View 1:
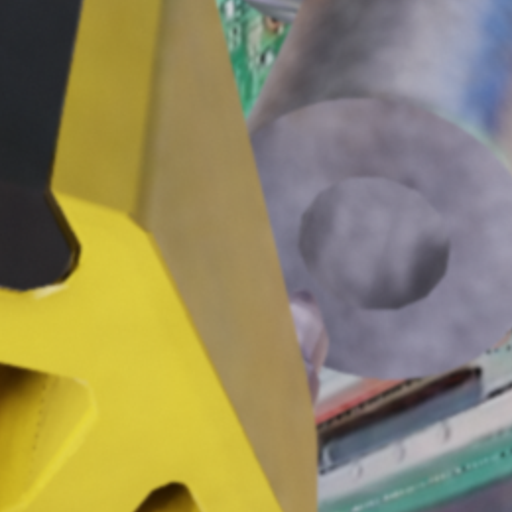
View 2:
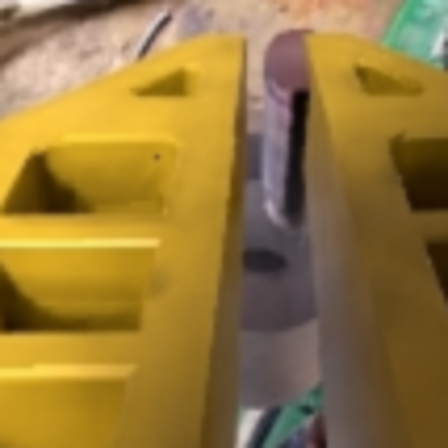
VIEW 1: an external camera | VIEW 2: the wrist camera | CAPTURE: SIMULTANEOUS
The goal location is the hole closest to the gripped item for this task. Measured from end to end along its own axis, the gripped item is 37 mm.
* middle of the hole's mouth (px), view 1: (373, 244)
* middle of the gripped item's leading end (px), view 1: (303, 299)
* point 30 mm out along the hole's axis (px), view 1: (294, 489)
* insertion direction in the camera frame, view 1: [0.17, -0.53, 0.83]
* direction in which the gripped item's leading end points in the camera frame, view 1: [0.16, -0.51, 0.84]
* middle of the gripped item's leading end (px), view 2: (290, 224)
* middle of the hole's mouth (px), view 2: (262, 224)
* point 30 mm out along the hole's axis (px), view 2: (269, 103)
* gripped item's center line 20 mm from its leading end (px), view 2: (294, 144)
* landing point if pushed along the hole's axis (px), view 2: (287, 247)
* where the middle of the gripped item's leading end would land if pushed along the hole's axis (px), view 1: (320, 251)
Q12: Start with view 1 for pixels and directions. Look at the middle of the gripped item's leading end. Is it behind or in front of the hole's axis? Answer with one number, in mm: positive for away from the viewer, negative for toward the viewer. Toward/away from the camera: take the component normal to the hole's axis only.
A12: +2.2
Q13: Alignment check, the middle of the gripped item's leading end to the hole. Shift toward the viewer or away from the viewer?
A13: toward
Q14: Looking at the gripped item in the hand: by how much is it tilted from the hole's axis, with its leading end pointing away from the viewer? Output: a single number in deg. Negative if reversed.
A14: +1
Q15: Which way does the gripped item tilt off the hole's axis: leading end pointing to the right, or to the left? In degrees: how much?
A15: 0°
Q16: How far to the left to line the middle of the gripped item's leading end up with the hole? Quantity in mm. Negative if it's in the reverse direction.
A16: -3.7
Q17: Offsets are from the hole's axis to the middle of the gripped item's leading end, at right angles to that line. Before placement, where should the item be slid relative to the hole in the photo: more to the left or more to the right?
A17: It should be slid more to the right.
